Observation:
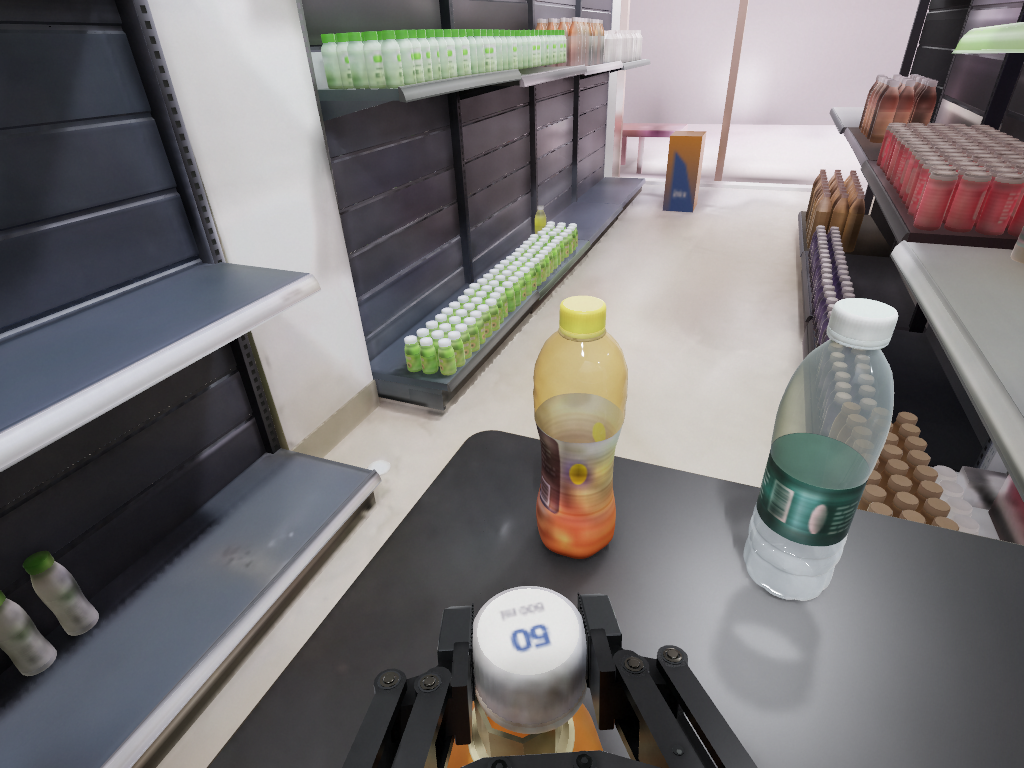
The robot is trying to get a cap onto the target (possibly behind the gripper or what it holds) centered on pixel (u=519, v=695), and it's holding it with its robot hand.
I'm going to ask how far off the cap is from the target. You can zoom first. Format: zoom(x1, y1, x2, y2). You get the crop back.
zoom(430, 578, 620, 768)
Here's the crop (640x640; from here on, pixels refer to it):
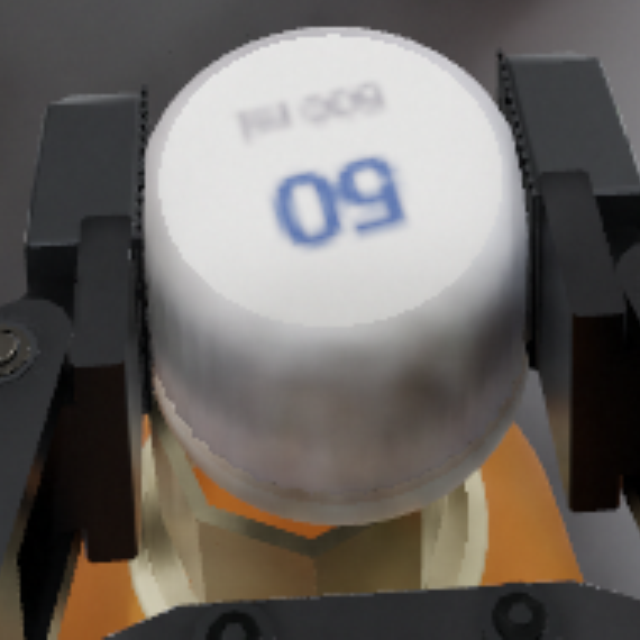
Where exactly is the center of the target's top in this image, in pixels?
(299, 396)
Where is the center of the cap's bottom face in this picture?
(338, 336)
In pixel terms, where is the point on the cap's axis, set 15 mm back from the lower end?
(332, 217)
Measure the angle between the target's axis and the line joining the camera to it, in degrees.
30
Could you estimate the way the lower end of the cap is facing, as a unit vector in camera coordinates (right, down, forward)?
[0.05, 0.89, 0.46]
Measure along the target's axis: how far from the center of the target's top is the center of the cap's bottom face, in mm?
8.3 mm
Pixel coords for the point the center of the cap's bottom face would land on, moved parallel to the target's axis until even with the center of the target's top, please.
(340, 391)
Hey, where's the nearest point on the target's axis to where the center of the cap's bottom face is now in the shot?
(296, 341)
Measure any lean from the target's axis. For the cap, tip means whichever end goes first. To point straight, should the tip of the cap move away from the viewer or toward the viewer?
away
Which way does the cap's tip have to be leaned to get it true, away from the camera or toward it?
Away
